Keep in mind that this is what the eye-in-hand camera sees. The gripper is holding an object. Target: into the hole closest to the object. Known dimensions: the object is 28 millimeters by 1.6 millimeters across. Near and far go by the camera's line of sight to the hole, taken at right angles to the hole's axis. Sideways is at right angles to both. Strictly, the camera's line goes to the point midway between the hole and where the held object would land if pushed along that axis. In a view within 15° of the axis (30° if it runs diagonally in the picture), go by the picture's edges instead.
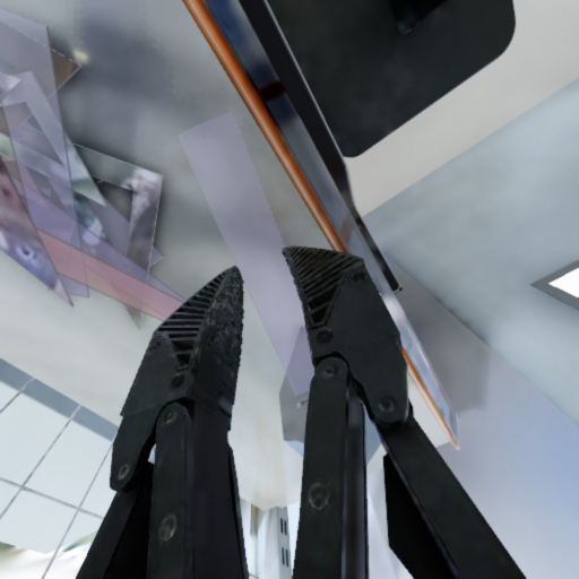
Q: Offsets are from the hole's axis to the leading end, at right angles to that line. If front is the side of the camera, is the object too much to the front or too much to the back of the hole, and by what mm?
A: Too much to the front, 2.7 mm.

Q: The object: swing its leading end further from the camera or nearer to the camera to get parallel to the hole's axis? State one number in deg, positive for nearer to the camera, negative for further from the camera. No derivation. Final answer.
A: -5

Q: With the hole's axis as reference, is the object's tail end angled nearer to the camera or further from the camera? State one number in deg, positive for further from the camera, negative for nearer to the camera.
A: 5

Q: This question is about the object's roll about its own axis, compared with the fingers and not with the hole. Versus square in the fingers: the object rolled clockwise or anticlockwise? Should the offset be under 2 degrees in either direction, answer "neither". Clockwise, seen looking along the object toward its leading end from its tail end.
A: anticlockwise

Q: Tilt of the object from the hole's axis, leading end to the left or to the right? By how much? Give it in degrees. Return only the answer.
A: left, 15 degrees

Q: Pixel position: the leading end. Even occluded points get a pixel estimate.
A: [316, 389]

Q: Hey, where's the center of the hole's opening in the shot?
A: [319, 394]

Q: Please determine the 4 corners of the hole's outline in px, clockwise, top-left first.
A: [300, 402], [337, 382], [339, 385], [300, 406]

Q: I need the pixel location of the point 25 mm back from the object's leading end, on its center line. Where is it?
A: [303, 358]

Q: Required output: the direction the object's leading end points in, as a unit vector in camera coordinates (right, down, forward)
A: [0.36, 0.88, 0.31]

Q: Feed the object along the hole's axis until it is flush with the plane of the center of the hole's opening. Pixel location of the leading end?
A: [322, 395]

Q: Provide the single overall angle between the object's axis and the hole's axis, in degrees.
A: 16 degrees
